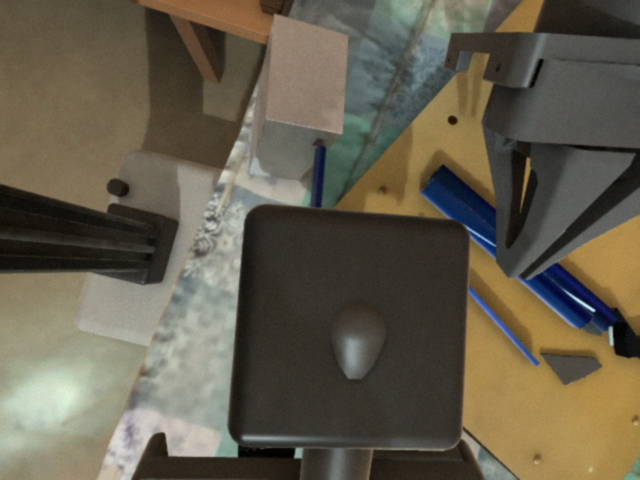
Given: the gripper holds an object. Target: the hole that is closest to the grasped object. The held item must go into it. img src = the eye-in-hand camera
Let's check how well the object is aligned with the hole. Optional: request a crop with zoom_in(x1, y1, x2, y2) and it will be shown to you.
zoom_in(270, 120, 370, 220)
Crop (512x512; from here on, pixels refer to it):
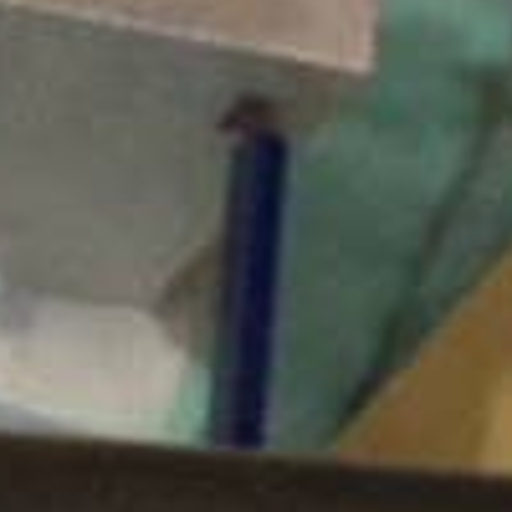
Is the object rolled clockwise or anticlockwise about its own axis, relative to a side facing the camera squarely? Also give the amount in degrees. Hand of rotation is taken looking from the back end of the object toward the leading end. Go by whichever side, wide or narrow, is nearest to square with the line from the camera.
Hard to tell from this view: probably between 47 deg clockwise and 16 deg clockwise. I'd look again from closer, or from another side.
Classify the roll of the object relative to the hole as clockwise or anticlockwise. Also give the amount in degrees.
Unclear from this view: probably between 11 deg clockwise and 20 deg anticlockwise. A closer look or another angle would help.
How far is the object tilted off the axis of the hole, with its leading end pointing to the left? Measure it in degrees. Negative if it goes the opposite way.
-1
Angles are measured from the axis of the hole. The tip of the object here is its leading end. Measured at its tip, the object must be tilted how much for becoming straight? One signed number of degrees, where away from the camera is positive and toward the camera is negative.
+8°
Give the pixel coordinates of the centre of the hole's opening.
(257, 116)
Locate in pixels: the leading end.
(258, 140)
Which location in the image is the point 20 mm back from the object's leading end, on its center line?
(244, 319)
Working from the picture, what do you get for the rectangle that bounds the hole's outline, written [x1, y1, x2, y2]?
[212, 91, 304, 140]
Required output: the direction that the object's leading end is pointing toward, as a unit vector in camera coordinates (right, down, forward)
[0.08, -1.00, -0.05]
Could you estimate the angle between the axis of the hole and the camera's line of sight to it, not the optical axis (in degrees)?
68
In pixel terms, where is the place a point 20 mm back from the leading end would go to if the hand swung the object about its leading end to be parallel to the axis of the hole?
(247, 314)
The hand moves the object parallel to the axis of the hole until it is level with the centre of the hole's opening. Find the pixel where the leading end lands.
(259, 124)
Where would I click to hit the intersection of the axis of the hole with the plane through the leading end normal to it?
(256, 133)
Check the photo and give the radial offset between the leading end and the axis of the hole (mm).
2.0
